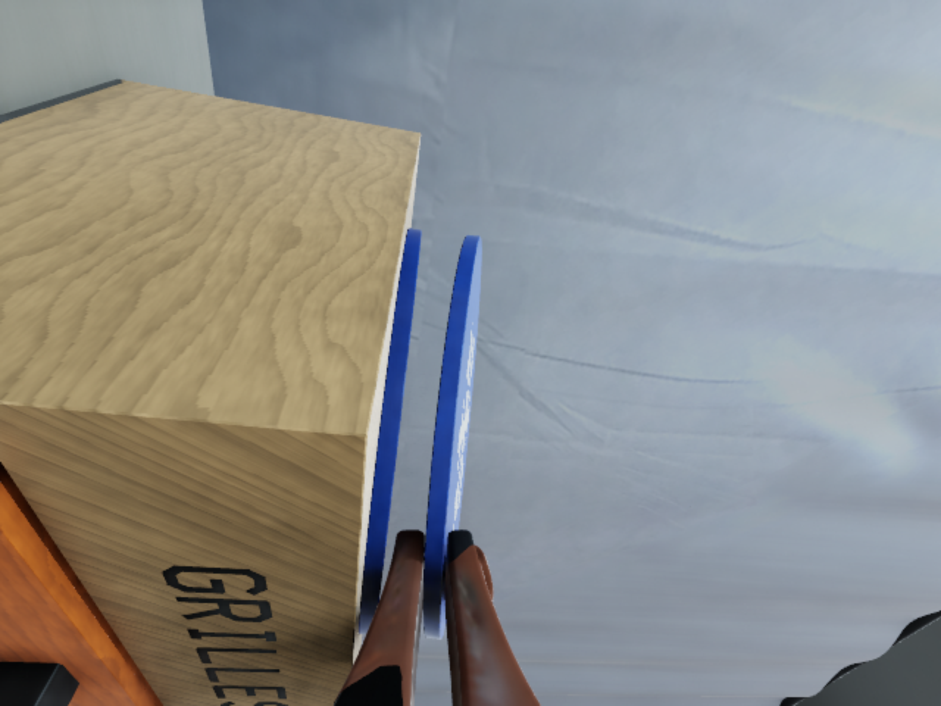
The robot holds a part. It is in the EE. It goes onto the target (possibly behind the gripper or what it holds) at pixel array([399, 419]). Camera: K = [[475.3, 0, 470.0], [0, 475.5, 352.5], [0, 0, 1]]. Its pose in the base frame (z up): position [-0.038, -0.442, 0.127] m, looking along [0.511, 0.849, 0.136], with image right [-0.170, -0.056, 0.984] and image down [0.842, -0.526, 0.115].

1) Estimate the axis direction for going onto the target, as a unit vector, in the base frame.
[0.00, 0.00, -1.00]

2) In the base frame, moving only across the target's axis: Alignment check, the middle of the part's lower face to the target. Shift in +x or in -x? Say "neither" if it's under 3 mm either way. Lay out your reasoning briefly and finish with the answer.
Move down in the image ≈ 0.2 mm, along [0.77, -0.64, 0.00]
Move away from the camera ≈ 1.9 mm, along [0.64, 0.77, 0.00]
x: 0.2 × 0.77 + 1.9 × 0.64 = 1.4 mm
Answer: neither

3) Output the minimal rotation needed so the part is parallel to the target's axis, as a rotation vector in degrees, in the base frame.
[-8, 6, 0]

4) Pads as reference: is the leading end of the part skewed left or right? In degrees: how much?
Can't tell exactly from this view: somewhere between 91 degrees left and 63 degrees left. A closer look or another angle would help.

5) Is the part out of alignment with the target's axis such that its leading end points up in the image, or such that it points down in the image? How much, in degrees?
0 degrees

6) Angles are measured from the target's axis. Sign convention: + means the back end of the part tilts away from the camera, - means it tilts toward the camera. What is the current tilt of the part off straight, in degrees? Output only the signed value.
-10

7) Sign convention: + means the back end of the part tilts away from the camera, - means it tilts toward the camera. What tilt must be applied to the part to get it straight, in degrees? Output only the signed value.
+10

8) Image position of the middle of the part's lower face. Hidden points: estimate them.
(452, 424)

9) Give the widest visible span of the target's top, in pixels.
405 px

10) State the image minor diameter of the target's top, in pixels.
5 px

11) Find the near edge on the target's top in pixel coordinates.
(400, 419)

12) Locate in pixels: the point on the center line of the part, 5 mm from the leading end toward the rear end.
(464, 425)

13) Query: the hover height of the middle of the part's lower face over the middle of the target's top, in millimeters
21.4 mm

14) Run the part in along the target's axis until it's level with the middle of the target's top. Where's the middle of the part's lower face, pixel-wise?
(399, 419)
